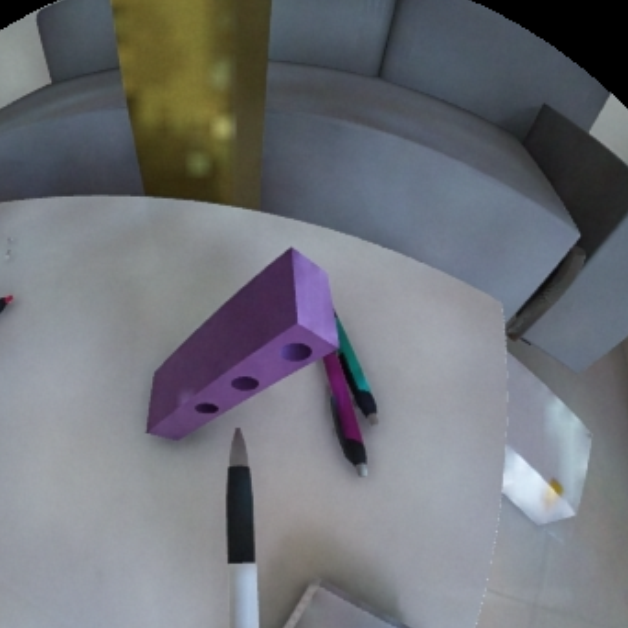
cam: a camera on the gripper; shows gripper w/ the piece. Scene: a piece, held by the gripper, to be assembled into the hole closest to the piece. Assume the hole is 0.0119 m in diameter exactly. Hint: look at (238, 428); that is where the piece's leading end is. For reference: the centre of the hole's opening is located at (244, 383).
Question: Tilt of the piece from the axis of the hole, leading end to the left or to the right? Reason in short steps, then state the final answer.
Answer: Leading end at (238, 428)
50 mm back along its center line: (241, 550)
If it were straight, that would be at (236, 550)
The difference has a component of 4.4 px to the right
At about 2.64 px/mm, that's 4.4 / 2.64 = 1.7 mm
Its tail end leans asin(1.7 / 50) = 2° that way, so its leading end points to the left
Answer: left

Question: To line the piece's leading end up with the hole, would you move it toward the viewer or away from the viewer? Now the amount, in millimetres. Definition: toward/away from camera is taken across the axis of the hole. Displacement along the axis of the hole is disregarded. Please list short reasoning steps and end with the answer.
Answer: Leading end at (238, 428), hole at (244, 383)
Gap along the axis ≈ 18.6 mm
Pushed straight in, it lands at (238, 389)
Its miss has a component of 5.8 px away from the viewer
Scale that way ≈ 1.15 px/mm
Offset = 5.8 / 1.15 = 5.0 mm
Answer: toward, 5.0 mm

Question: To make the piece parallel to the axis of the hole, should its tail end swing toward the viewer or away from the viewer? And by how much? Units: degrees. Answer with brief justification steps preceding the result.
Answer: If it were straight, the piece would be seen about 67° from end-on
It's seen about 67° from end-on
Its tail end leans 67 - 67 = 0°
Answer: 0 degrees
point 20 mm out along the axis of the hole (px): (244, 426)
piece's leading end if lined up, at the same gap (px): (244, 423)
